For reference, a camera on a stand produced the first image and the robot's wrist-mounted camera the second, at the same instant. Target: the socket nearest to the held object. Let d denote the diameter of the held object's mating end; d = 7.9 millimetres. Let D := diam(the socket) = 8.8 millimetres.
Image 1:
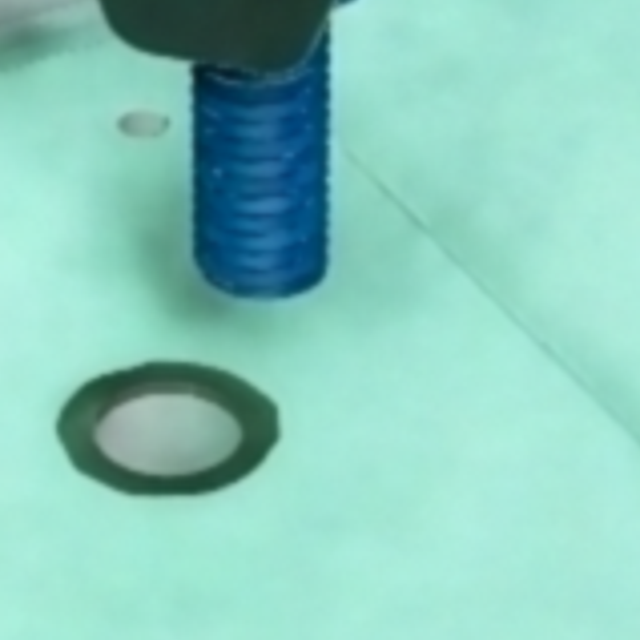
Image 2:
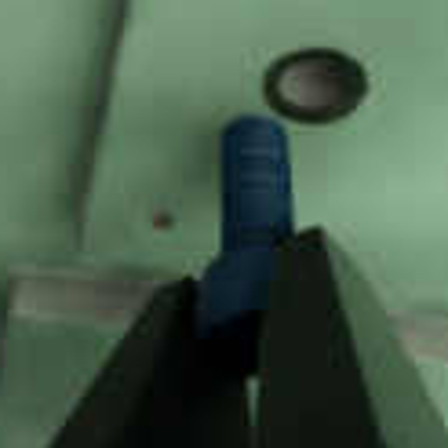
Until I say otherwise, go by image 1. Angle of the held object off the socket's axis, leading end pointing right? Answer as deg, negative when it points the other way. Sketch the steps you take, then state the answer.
Leading end at (260, 262)
10 mm back along its center line: (260, 119)
If it were straight, that would be at (261, 120)
The difference has a component of 1.0 px left
At about 17.46 px/mm, that's 1.0 / 17.46 = 0.1 mm
Its tail end leans asin(0.1 / 10) = 1° that way, so its leading end points right
Answer: 1

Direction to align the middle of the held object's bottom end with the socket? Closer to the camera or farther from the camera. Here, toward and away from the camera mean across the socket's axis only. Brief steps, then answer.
Image 1: leading end at (260, 262), socket at (168, 428)
Image 2: leading end at (254, 138), socket at (314, 87)
Let g be the gap along the axis, d the offset away from image 1's camera, and s the offset to the right in image 1
s ≈ 5.4 mm
In image 1 it looks 9.6 mm out along the axis: 0.78 g + 0.62 d - 0.01 s = 9.6
In image 2 it looks -7.6 mm across the axis (right is positive): -0.76 d - 0.65 s = -7.6
Solving: g = 8.1 mm, d = 5.4 mm
Answer: Closer

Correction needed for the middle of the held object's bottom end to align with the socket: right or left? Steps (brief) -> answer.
Leading end at (260, 262), socket at (168, 428)
Gap along the axis ≈ 8.1 mm
Pushed straight in, it lands at (260, 372)
Its miss has a component of 91.8 px right
Scale that way ≈ 16.93 px/mm
Offset = 91.8 / 16.93 = 5.4 mm
Answer: Left
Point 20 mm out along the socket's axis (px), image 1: (165, 146)
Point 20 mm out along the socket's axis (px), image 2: (328, 214)
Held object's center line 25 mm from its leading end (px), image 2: (261, 321)
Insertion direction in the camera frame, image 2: [-0.02, -0.68, 0.73]
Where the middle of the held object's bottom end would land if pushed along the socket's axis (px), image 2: (252, 90)

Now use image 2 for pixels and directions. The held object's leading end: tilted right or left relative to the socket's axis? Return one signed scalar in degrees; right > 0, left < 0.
0

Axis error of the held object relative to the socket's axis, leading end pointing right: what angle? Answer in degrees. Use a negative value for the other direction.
0
